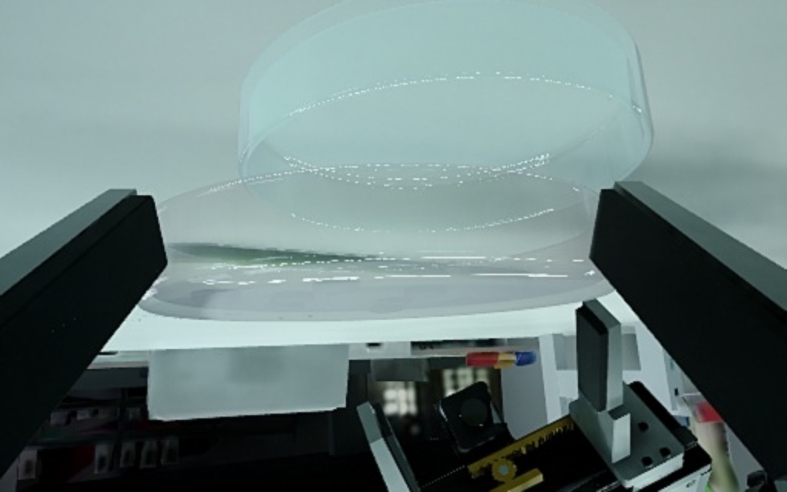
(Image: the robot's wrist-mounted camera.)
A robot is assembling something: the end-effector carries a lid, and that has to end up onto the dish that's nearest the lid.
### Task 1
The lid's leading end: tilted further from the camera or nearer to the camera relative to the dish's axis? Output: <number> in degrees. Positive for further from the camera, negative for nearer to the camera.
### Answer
-2

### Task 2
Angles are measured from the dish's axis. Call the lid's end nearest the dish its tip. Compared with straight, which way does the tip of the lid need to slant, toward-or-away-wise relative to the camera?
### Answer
Away from the camera

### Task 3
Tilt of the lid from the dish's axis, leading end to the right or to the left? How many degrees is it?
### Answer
1 degree right

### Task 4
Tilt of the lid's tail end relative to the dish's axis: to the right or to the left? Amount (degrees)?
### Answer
1 degree left

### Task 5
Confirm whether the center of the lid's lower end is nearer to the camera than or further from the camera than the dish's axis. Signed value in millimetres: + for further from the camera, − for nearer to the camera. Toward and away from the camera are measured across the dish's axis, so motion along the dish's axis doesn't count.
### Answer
-1.6
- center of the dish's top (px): (440, 182)
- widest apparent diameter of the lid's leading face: 470 px
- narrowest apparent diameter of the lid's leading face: 109 px
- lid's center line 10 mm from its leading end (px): (380, 278)
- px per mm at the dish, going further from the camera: 1.4
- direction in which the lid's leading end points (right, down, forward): [-0.04, -0.98, 0.19]

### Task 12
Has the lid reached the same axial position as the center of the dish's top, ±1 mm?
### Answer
no
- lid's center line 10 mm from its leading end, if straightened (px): (380, 278)
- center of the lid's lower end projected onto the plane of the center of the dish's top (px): (376, 184)
